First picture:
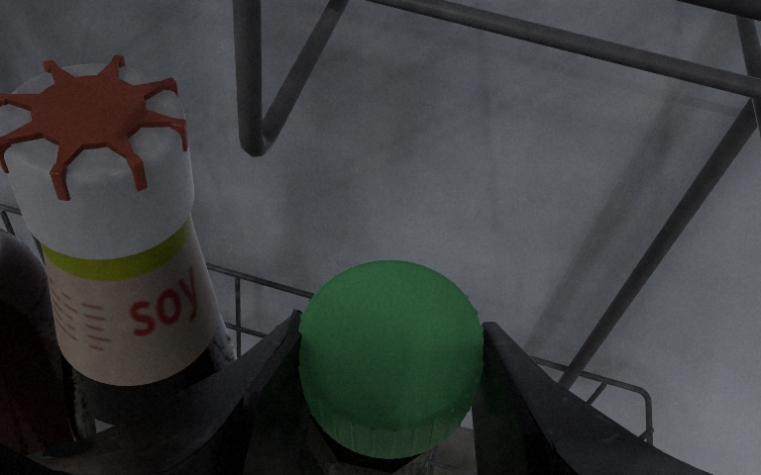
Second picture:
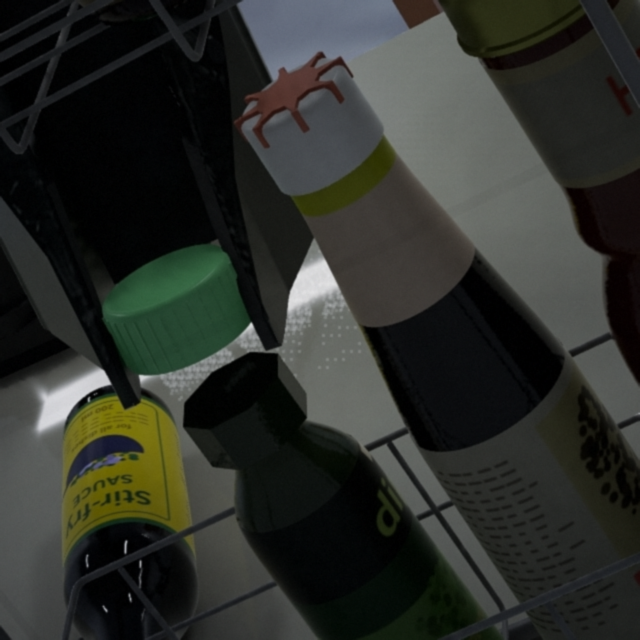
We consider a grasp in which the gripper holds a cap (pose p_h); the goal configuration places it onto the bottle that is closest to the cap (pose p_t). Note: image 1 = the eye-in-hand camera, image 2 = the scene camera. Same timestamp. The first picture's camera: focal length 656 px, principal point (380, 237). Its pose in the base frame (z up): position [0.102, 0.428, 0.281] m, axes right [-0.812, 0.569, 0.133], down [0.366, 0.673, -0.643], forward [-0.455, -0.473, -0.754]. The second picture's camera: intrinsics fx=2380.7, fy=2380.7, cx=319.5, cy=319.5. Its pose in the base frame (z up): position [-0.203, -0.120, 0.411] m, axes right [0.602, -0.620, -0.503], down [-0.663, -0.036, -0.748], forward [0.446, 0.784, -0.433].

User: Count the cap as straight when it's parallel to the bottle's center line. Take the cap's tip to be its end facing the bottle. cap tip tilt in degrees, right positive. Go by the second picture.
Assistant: -8
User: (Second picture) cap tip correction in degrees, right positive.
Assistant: 8
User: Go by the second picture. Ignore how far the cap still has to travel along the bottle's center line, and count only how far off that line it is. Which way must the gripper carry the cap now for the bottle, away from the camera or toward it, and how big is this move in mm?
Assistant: Toward the camera, 0.9 mm.
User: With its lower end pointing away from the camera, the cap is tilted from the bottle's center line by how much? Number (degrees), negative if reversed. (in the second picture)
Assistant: -3
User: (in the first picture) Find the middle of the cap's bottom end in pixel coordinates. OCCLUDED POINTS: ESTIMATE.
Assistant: (389, 373)
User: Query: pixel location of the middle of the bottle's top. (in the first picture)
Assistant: (377, 407)
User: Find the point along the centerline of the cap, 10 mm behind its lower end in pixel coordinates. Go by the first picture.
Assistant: (389, 352)
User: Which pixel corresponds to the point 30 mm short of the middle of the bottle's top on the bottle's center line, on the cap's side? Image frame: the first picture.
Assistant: (397, 340)
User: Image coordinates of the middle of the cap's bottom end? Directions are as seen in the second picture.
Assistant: (192, 337)
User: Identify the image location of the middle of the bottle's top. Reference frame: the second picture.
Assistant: (229, 389)
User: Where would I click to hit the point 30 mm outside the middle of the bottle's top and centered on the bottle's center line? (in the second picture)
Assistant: (168, 303)
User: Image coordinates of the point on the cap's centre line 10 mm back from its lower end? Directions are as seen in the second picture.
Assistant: (176, 304)
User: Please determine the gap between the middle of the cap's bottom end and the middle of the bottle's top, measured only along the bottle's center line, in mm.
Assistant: 18.0
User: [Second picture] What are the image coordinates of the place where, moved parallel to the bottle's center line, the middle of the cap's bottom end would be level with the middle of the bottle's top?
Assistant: (228, 388)
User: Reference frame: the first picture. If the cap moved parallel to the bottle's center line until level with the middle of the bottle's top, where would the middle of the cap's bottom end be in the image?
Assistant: (377, 411)
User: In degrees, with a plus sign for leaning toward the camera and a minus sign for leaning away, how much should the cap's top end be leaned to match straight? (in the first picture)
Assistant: -6°
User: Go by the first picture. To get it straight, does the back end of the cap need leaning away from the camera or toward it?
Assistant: Away from the camera
